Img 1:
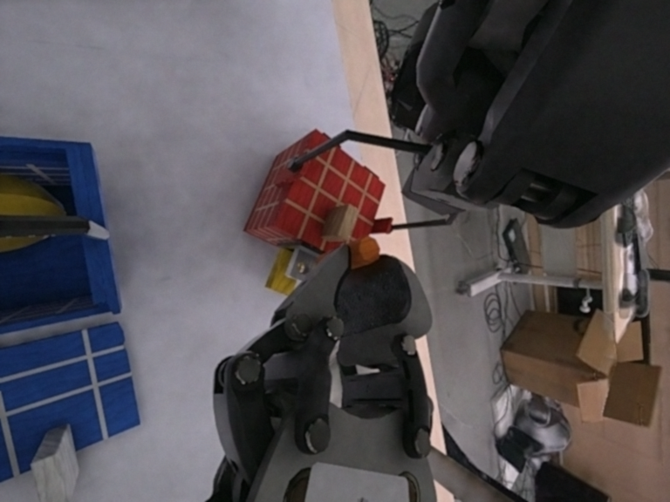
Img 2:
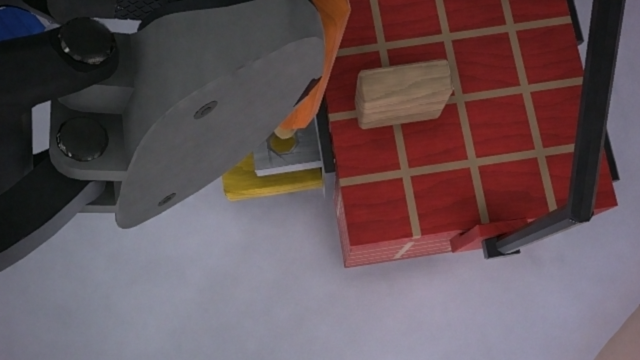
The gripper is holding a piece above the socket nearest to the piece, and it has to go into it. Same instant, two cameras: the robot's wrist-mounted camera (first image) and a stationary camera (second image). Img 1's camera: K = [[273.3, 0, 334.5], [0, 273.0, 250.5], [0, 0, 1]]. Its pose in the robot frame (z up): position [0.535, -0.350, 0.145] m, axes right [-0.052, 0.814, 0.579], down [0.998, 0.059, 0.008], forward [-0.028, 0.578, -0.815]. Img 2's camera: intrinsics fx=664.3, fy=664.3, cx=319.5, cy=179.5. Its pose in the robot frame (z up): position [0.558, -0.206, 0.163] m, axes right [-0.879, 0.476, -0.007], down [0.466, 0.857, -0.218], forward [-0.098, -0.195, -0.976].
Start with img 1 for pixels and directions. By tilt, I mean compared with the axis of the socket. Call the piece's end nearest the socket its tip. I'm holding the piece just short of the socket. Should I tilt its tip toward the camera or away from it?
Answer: Toward the camera.
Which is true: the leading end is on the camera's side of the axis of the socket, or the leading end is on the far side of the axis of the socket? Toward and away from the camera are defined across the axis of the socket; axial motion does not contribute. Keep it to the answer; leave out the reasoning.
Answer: Far side
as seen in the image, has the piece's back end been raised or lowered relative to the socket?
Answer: it's been raised.
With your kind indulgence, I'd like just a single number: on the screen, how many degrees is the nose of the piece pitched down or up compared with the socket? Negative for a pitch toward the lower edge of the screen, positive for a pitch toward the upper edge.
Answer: -12°
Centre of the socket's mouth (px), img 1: (303, 267)
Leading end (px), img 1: (314, 268)
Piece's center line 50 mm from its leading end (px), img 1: (359, 252)
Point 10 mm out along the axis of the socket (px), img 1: (311, 268)
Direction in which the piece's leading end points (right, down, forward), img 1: [-0.52, 0.22, 0.83]
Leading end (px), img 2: (283, 133)
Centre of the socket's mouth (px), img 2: (282, 139)
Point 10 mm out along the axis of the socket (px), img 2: (280, 129)
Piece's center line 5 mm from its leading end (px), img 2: (285, 125)
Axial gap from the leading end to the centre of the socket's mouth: 11.2 mm
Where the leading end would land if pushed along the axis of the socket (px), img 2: (285, 144)
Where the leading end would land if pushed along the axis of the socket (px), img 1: (305, 267)
